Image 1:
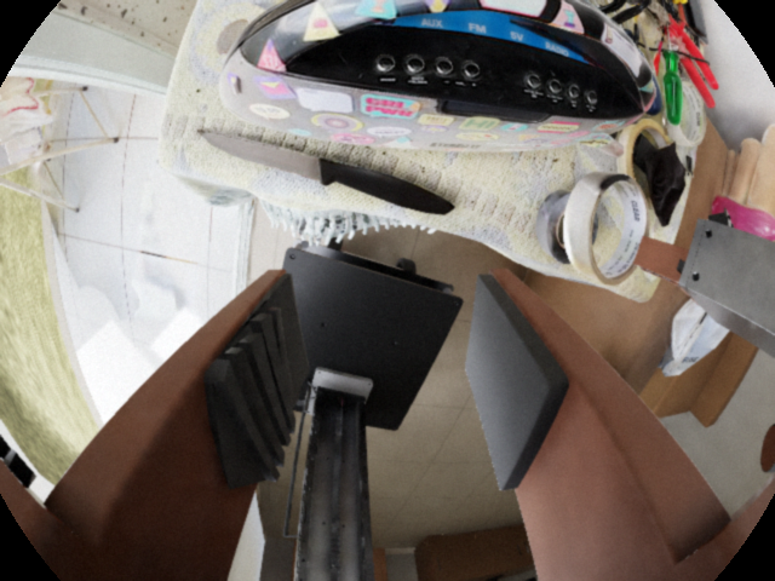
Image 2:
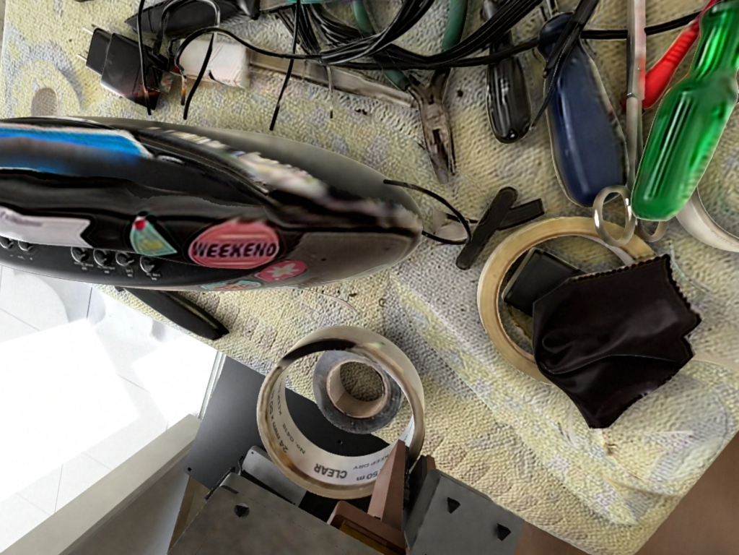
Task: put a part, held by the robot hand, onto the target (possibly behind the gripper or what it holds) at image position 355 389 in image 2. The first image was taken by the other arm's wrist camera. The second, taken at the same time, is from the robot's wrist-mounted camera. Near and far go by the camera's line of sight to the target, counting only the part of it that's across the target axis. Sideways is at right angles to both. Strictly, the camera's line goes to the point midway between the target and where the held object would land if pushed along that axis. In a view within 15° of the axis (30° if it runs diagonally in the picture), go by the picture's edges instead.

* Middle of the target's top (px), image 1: [574, 229]
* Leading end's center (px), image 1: [598, 223]
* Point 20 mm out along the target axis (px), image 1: [587, 234]
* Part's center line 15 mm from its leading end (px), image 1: [611, 227]
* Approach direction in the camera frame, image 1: [-0.08, -0.39, 0.92]
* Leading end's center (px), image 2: [348, 396]
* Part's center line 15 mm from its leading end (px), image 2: [343, 408]
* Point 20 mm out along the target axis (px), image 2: [347, 403]
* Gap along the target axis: 30.9 mm
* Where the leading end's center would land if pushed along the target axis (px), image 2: [361, 374]
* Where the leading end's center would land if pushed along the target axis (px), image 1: [578, 216]

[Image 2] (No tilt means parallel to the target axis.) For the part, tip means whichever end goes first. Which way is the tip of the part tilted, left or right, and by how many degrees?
Left, 5 degrees

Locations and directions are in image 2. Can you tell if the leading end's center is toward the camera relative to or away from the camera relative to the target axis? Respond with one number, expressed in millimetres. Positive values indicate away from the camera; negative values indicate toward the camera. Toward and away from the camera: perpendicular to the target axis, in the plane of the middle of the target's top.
-12.6

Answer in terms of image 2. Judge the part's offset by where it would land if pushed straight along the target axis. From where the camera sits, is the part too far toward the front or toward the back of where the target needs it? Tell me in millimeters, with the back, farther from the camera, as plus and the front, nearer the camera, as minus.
-12.6 mm

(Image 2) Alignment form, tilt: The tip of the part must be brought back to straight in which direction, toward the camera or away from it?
The tip must be brought back 5° toward the camera.

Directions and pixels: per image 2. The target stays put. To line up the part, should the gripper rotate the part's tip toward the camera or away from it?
Rotate the tip 5° toward the camera.

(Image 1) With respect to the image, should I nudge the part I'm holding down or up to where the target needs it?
down

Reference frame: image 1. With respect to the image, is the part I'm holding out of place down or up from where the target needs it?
up
